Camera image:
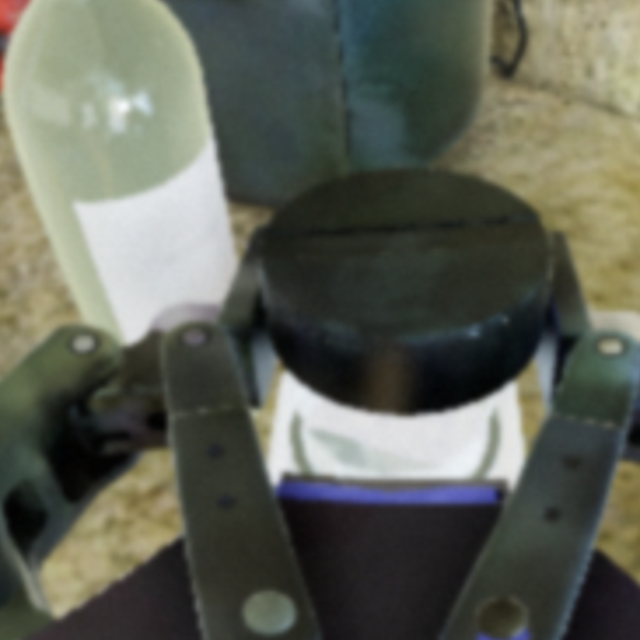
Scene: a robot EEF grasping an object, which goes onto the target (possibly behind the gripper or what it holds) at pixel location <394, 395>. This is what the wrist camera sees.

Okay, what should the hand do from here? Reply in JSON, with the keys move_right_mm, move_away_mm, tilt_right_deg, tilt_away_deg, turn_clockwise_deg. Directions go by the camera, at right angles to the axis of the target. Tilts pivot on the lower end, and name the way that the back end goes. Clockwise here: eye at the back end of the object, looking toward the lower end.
{"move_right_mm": -2.8, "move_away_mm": 6.6, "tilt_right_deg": 0, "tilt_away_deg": -9, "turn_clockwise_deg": 0}
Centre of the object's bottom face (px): (406, 314)
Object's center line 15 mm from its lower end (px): (405, 256)
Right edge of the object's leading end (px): (542, 308)
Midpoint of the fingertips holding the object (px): (409, 259)
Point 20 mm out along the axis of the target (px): (393, 348)
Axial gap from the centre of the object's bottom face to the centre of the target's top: 4.03 cm
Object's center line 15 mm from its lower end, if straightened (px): (405, 264)
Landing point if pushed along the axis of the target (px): (406, 417)
